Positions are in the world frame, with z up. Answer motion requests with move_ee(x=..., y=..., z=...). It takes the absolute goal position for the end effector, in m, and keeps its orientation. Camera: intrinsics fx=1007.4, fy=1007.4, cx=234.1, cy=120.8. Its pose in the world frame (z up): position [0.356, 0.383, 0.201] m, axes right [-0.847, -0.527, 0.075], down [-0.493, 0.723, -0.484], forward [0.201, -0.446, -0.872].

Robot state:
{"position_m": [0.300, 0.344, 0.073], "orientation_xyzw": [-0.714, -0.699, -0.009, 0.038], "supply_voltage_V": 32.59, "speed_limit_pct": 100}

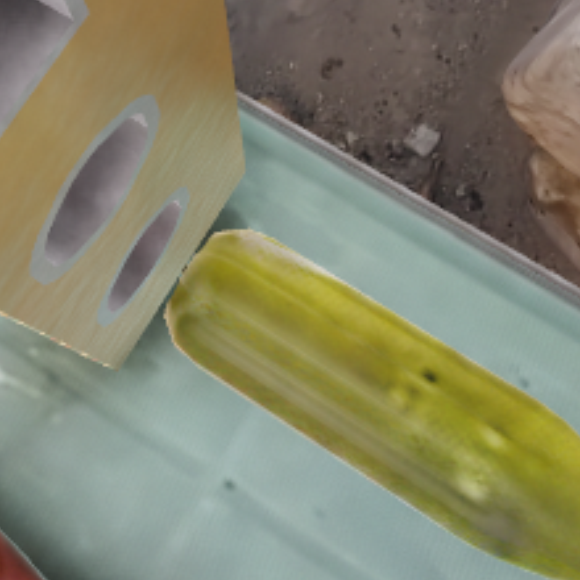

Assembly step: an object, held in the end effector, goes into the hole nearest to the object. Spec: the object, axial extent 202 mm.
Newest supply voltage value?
32.59 V

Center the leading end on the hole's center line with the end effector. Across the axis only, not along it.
move_ee(x=0.300, y=0.344, z=0.083)

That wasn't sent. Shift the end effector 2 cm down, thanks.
move_ee(x=0.300, y=0.344, z=0.053)
